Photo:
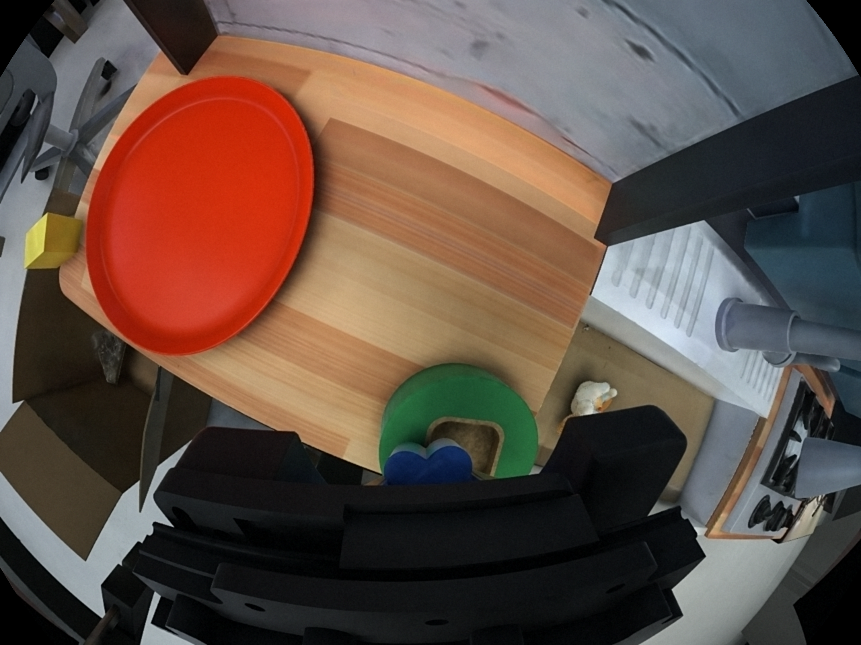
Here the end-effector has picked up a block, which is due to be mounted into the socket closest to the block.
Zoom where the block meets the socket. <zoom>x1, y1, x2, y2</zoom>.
<zoom>290, 370, 540, 620</zoom>
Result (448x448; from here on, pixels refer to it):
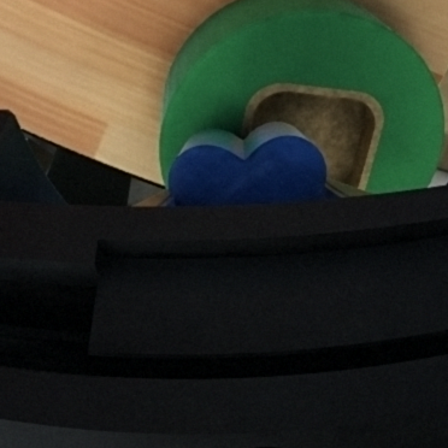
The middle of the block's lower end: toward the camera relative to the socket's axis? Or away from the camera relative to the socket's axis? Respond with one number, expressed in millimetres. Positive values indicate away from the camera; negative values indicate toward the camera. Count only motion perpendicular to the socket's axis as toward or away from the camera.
0.9
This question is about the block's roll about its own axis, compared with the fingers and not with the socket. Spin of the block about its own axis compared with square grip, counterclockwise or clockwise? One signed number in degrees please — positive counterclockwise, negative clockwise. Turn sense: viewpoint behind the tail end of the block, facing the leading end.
3.4
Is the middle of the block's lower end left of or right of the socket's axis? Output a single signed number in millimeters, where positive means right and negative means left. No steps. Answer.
-19.8
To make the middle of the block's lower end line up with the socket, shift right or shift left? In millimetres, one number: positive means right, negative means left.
19.8
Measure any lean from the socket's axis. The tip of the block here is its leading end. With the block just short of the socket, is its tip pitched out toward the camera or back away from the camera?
Back away from the camera
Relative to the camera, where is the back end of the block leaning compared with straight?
Toward the camera
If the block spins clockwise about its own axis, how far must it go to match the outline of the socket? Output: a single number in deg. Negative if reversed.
15.7
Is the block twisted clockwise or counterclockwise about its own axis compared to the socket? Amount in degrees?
counterclockwise, 15.7°
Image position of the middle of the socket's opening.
(308, 152)
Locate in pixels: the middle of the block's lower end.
(248, 185)
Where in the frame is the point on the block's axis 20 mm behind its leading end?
(249, 199)
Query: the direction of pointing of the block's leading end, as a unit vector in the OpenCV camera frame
[-0.02, 0.25, 0.97]
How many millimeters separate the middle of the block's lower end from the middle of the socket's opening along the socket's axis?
7.0 mm
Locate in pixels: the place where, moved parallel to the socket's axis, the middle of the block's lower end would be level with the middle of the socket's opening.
(245, 174)
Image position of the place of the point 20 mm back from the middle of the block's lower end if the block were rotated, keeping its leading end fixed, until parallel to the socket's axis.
(256, 222)
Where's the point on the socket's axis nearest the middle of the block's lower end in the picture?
(313, 162)
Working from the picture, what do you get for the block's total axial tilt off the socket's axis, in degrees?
19.6°
